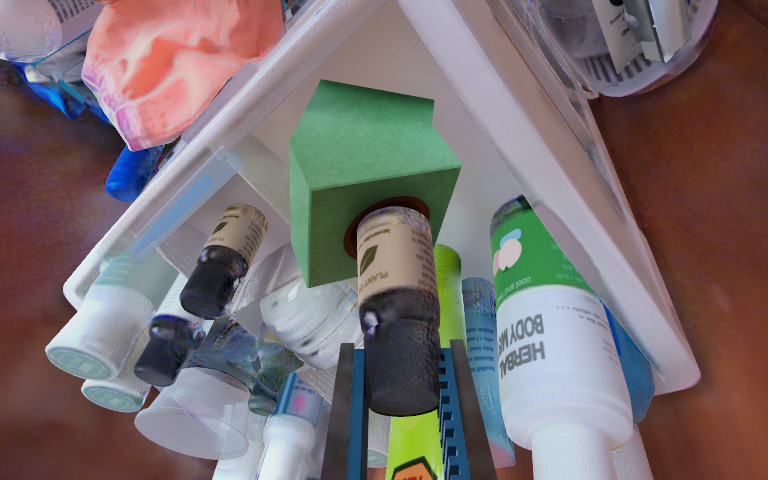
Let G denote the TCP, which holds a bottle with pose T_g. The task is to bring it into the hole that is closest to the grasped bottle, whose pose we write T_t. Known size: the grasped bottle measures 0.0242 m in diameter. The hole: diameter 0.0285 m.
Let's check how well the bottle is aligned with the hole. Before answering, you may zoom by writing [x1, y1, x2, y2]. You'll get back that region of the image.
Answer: [230, 50, 650, 470]
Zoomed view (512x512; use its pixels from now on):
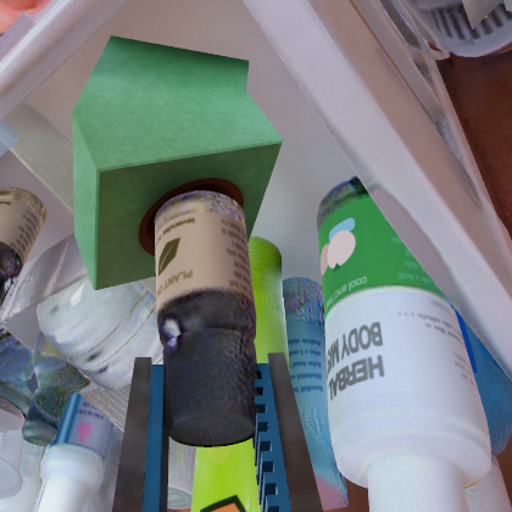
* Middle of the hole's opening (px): [192, 220]
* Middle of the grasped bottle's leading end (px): [199, 218]
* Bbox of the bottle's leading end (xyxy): [154, 186, 243, 245]
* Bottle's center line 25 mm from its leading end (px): [204, 295]
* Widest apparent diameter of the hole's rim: 98 px
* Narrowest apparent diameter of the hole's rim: 58 px
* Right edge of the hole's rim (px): [235, 197]
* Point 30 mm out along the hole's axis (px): [236, 303]
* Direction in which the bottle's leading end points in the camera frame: [-0.04, -0.77, 0.64]
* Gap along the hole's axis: 6.4 mm
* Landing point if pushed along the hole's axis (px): [190, 201]
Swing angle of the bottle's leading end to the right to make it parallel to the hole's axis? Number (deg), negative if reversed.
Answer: -18.2
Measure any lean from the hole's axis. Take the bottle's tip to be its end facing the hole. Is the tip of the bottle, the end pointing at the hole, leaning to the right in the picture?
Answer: Yes
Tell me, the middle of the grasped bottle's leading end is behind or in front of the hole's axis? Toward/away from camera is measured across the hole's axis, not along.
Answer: In front
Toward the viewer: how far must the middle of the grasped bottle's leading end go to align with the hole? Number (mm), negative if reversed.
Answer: -8.2
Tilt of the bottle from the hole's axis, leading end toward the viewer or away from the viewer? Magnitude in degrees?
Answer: 7.5° away
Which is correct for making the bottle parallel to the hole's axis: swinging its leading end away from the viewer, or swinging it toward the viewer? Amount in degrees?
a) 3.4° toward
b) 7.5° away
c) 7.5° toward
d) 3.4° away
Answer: c
